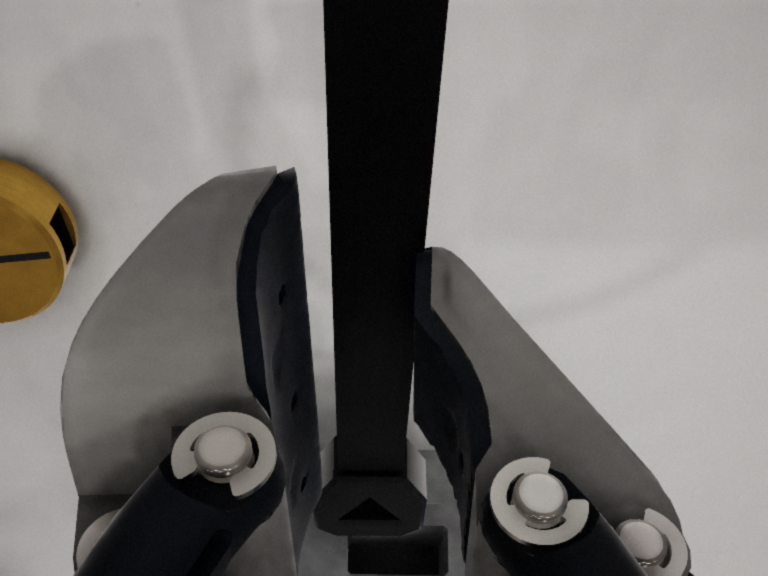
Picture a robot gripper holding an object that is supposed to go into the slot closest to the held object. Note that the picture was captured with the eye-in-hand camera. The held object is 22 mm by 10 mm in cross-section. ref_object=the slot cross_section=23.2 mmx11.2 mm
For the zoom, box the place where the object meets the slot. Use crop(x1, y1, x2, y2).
crop(180, 176, 580, 576)
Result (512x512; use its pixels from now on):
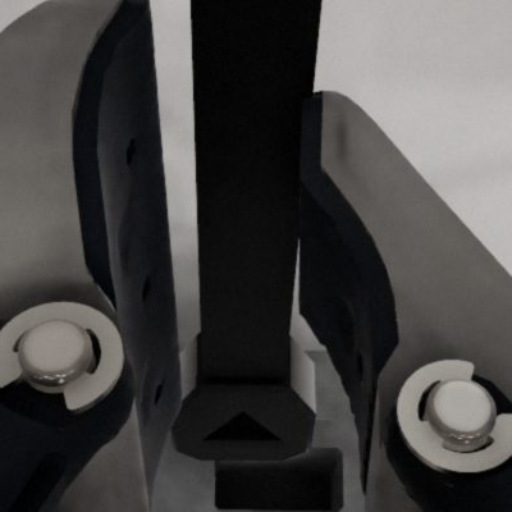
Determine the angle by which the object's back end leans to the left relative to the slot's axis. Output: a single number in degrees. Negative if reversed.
0
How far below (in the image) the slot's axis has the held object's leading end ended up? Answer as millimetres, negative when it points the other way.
-3
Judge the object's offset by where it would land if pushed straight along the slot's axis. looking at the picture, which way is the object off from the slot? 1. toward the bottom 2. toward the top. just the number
2
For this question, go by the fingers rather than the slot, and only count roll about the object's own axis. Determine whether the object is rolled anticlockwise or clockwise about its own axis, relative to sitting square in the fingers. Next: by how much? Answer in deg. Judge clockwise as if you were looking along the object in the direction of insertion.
0°
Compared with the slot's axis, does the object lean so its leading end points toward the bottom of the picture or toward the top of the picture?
Down
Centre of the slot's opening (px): (278, 478)
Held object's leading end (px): (241, 433)
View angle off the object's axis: 23°
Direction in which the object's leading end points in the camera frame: [-0.03, 0.60, 0.80]
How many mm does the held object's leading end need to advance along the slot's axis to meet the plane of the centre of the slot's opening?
Hard to tell from nearly end-on: about 14 to 37 mm. A side view would settle it.
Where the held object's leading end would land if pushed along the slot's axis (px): (239, 459)
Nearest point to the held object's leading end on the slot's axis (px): (285, 454)
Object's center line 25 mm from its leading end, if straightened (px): (244, 396)
